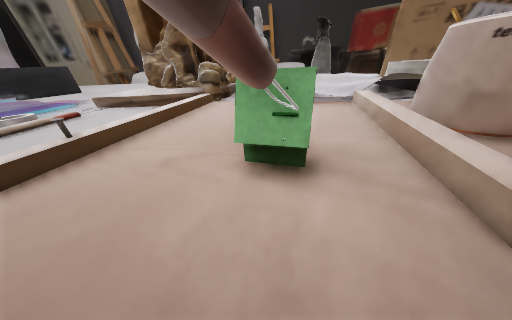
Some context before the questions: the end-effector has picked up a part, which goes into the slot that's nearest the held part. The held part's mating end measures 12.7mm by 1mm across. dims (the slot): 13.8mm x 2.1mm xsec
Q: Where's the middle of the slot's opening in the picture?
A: [285, 114]

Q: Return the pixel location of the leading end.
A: [287, 105]

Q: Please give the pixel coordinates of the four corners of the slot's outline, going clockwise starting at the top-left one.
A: [272, 112], [299, 112], [298, 116], [272, 116]

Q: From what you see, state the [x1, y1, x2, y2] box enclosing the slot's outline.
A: [272, 112, 299, 116]

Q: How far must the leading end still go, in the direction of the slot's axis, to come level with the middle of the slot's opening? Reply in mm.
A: Hard to tell when looking along the axis: probably 7 to 18 mm. A look from the side would help.

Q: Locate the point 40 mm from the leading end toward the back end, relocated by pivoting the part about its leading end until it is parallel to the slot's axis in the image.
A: [271, 66]

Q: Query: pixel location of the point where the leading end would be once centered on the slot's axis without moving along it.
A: [282, 110]

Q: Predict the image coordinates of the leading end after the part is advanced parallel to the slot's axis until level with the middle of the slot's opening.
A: [289, 110]

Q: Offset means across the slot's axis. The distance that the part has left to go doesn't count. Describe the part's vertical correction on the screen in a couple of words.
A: Move it down

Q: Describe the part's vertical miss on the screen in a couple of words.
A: Too far up

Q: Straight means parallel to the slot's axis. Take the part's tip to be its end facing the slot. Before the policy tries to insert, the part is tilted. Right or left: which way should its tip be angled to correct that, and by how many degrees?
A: Left, 13 degrees

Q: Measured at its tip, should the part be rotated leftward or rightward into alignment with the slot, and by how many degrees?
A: Leftward, 13°

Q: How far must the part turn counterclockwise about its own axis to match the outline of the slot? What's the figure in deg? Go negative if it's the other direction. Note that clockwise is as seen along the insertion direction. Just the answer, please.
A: 24

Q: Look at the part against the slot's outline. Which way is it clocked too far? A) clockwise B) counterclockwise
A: A

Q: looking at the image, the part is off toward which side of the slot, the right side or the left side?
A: the right side

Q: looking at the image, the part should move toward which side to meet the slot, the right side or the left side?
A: the left side

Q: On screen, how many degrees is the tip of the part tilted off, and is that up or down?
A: 8°, down
